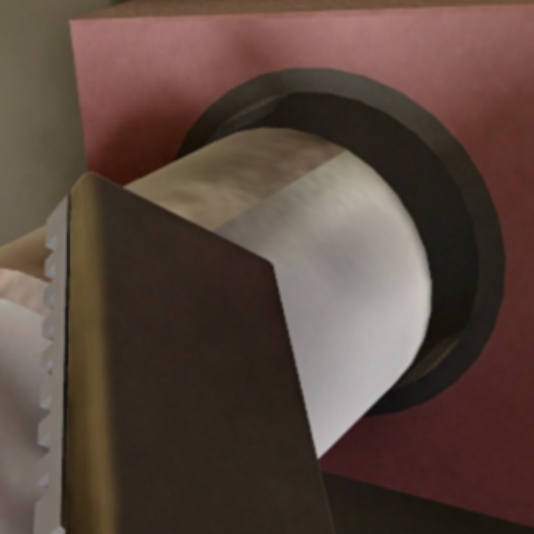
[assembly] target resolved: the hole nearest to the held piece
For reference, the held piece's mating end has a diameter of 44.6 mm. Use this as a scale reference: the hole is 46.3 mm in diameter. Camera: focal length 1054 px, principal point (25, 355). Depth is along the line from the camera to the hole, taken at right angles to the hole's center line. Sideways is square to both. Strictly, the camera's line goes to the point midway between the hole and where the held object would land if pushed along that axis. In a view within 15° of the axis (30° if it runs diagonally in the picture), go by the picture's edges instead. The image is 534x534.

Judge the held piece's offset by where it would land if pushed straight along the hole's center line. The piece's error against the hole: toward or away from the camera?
Away

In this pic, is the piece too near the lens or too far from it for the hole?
Too far

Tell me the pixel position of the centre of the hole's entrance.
(316, 251)

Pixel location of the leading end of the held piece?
(287, 272)

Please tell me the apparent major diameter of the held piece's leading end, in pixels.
300

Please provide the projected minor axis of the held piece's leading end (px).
249

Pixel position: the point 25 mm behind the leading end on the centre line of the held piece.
(194, 338)

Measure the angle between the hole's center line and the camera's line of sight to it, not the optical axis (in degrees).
34

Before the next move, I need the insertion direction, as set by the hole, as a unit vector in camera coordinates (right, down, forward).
[0.66, -0.40, 0.64]

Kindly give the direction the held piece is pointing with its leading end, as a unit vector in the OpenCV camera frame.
[0.66, -0.40, 0.64]

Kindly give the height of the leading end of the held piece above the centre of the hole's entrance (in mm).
0.8

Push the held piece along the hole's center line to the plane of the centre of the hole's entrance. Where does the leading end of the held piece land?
(289, 270)
